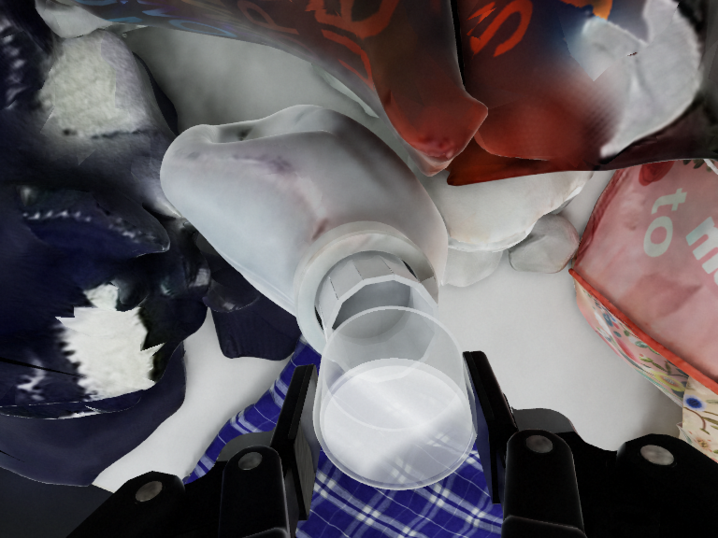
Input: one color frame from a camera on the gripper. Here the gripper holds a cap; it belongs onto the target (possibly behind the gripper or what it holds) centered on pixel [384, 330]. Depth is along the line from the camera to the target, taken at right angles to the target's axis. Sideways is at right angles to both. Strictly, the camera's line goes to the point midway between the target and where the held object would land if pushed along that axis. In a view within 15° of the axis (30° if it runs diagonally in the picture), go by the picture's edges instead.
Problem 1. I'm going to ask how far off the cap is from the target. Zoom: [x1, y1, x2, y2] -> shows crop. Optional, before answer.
[250, 230, 500, 480]
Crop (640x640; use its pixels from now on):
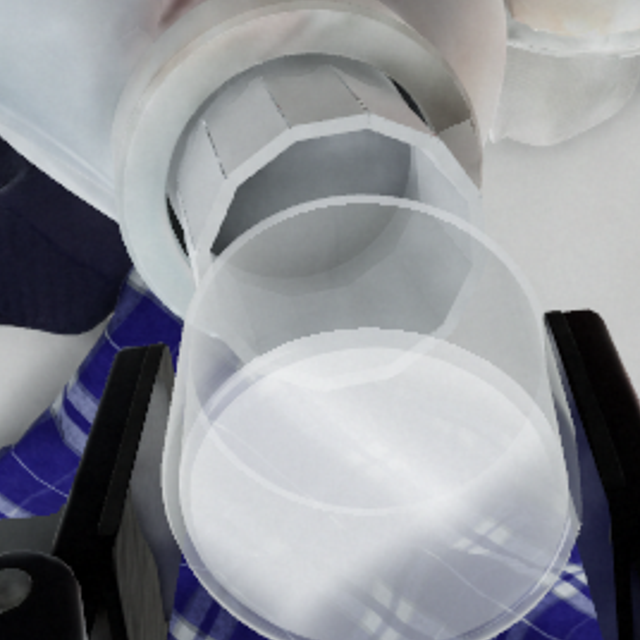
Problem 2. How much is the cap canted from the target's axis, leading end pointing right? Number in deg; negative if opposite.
13
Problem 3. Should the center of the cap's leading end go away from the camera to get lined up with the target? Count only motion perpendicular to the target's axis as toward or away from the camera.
no
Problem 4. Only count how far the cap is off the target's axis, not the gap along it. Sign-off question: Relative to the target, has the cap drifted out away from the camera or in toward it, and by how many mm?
Out away from the camera, 8 mm
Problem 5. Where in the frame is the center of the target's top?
(344, 257)
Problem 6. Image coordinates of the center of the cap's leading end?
(364, 363)
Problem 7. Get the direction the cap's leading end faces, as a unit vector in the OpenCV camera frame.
[0.05, -0.33, 0.94]
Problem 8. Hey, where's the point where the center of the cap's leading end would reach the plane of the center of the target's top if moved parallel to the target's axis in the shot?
(341, 317)
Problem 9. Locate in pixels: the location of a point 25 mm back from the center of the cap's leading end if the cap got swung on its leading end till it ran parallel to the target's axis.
(426, 488)
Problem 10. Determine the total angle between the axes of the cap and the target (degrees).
14 degrees
